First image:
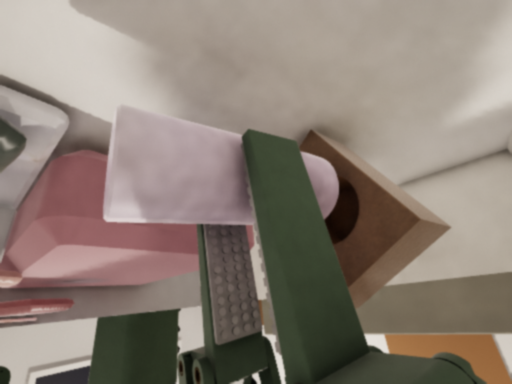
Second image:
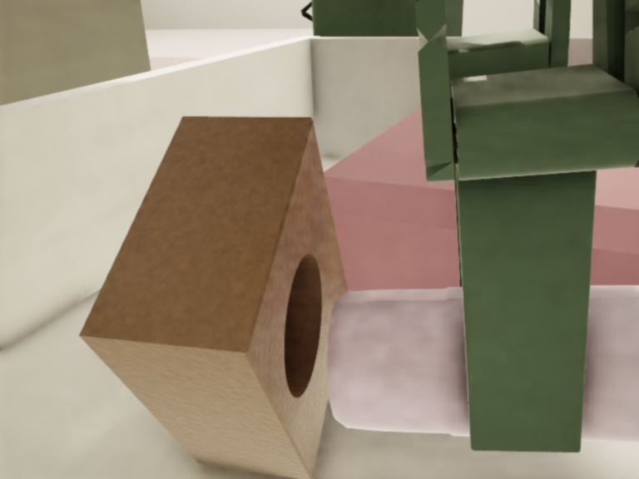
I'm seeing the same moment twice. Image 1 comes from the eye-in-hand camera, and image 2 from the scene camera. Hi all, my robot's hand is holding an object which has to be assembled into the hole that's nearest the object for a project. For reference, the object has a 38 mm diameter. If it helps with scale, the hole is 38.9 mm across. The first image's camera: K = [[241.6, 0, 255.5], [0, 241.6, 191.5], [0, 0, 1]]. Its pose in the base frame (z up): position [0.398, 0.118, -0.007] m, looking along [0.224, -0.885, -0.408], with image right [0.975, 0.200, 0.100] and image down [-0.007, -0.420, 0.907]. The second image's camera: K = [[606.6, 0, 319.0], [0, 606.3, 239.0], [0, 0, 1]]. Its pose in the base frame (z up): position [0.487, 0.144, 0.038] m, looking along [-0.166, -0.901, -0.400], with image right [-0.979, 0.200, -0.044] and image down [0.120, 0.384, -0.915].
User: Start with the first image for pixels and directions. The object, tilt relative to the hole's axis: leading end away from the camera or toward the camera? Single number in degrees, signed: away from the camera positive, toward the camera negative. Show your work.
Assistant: If it were straight, the object would be seen about 42° from end-on
It's seen about 43° from end-on
Its tail end leans 43 - 42 = 1° away from the camera, so its leading end points toward the camera
=> -1

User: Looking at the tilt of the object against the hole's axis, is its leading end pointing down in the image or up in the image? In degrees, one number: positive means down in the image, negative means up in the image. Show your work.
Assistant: Leading end at (314, 190)
50 mm back along its center line: (232, 179)
If it were straight, that would be at (236, 170)
The difference has a component of 9.9 px down in the image
At about 2.35 px/mm, that's 9.9 / 2.35 = 4.2 mm
Its tail end leans asin(4.2 / 50) = 5° that way, so its leading end points up in the image
=> -5

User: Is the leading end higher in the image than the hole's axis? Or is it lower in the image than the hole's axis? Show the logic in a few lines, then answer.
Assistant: Leading end at (314, 190), hole at (326, 209)
Gap along the axis ≈ 9.2 mm
Pushed straight in, it lands at (324, 193)
Its miss has a component of 14.8 px up in the image
Scale that way ≈ 1.79 px/mm
Offset = 14.8 / 1.79 = 8.3 mm
=> higher

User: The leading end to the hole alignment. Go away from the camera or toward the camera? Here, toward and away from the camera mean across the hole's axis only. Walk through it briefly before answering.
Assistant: The first image: leading end at (314, 190), hole at (326, 209)
The second image: leading end at (338, 358), hole at (305, 324)
Let g be the gap along the axis, d the offset away from the first image's camera, and s the offset downward in the first image
s ≈ -8.3 mm
In the first image it looks 8.1 mm out along the axis: 0.62 g + 0.79 d + 0.04 s = 8.1
In the second image it looks 9.8 mm out along the axis: 0.97 g + 0.24 d = 9.8
Solving: g = 9.3 mm, d = 3.4 mm
=> toward

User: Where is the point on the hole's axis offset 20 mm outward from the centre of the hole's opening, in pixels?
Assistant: (301, 204)

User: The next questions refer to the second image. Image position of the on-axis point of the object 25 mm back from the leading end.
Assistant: (431, 359)

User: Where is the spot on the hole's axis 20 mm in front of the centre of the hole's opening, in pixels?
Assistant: (378, 331)

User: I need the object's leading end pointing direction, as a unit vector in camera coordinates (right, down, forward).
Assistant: [-0.98, 0.03, 0.20]

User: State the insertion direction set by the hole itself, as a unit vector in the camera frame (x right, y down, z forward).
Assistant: [-0.97, -0.05, 0.23]

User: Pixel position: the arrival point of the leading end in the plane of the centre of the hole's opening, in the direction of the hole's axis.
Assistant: (305, 355)

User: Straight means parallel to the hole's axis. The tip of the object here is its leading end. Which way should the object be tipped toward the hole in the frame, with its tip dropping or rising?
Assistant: rising

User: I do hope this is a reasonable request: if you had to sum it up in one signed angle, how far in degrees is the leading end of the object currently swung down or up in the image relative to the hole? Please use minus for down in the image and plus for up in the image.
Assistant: -5°

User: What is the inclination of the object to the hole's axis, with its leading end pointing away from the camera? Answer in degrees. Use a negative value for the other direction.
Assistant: -1
